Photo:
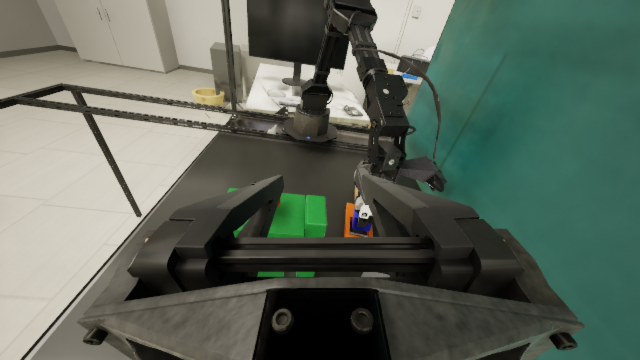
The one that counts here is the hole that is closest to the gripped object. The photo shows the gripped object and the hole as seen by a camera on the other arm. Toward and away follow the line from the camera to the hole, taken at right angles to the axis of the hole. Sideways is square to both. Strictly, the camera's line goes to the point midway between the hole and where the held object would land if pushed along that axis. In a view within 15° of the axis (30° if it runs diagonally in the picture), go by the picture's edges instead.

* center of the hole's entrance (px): (359, 227)
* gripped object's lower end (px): (360, 224)
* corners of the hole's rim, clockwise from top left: (350, 216), (368, 220), (369, 238), (349, 234)
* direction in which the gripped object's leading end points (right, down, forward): [-0.06, 0.81, 0.58]
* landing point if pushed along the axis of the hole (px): (359, 227)
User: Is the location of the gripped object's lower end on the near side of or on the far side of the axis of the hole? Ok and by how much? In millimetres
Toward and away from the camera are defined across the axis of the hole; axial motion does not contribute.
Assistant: Unclear from this view: somewhere between 5.0 mm to the near side and 9.0 mm to the far side. I'd look again from closer, or from another side.
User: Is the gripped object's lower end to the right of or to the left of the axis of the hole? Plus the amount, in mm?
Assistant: Can't tell exactly from this view: probably between 5.0 mm left and 6.0 mm right. I'd look again from closer, or from another side.
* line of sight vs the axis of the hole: 44.1°
